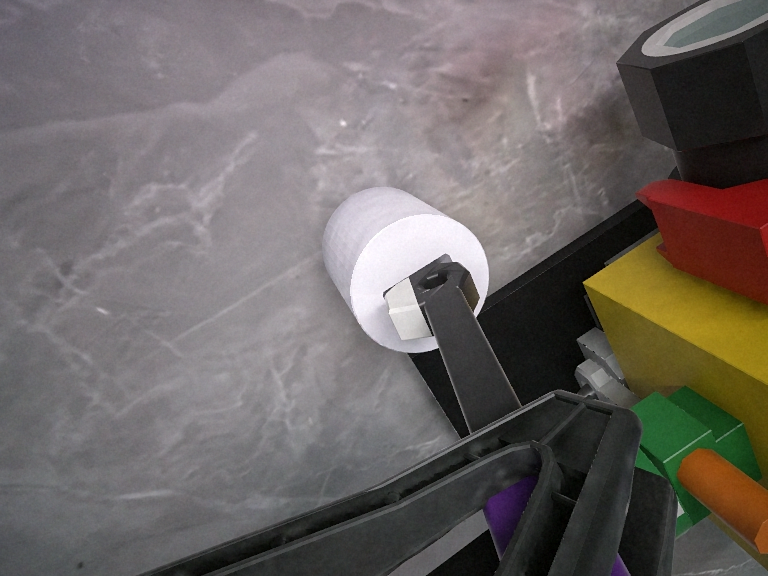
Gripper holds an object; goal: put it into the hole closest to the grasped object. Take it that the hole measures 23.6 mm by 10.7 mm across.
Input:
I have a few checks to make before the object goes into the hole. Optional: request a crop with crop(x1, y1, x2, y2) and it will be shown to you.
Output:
crop(290, 130, 680, 520)
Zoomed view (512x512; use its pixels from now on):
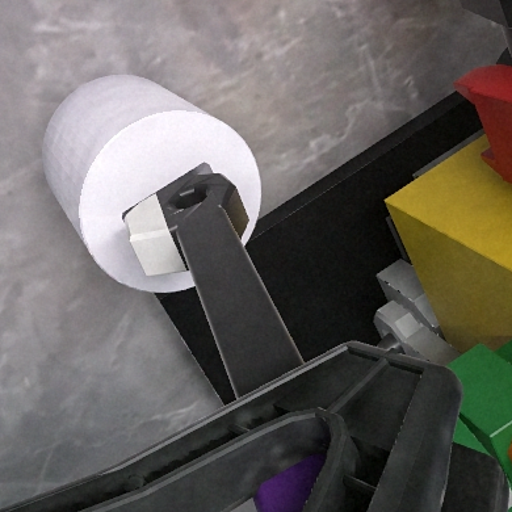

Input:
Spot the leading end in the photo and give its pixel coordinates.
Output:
[180, 203]

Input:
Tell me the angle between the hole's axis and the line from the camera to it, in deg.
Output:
26

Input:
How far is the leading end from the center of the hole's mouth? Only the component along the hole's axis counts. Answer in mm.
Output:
16.8 mm

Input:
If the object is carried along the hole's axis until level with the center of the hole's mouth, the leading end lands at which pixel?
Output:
[156, 180]

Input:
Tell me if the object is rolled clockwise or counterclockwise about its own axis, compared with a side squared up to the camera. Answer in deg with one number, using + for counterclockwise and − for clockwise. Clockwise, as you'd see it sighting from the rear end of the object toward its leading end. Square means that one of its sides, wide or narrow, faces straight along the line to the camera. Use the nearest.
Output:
1

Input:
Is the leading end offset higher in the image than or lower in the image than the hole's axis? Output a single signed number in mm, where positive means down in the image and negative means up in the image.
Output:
-6.4

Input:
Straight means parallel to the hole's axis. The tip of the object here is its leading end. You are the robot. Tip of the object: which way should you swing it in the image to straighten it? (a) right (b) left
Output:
b

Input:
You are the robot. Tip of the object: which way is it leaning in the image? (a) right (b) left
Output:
a

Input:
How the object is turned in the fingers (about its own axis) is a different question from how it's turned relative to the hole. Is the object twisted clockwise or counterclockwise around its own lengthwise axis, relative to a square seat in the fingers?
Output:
clockwise

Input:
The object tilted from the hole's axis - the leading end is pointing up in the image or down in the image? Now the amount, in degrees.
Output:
5° up

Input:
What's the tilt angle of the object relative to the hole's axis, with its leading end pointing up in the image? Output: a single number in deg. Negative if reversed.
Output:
5

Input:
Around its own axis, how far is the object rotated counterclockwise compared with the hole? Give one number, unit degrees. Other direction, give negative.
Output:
-5
